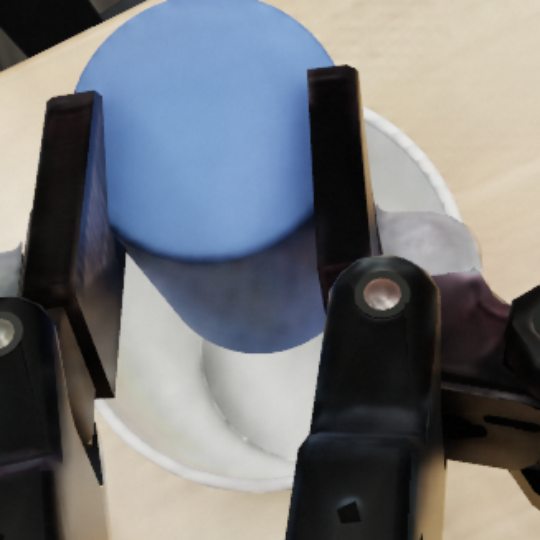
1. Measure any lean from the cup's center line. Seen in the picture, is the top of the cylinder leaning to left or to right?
right
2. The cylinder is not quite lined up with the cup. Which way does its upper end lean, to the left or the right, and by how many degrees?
To the right, 3°
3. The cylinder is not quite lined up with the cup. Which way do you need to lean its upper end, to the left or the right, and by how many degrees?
To the left, 3°
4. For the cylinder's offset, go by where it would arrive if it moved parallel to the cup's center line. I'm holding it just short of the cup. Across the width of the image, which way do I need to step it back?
To the left.
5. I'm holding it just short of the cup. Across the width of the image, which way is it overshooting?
To the right.
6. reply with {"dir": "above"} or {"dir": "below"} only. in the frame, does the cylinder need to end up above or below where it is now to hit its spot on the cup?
{"dir": "below"}
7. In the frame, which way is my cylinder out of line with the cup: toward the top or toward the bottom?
top
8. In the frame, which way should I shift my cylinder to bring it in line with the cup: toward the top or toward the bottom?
bottom
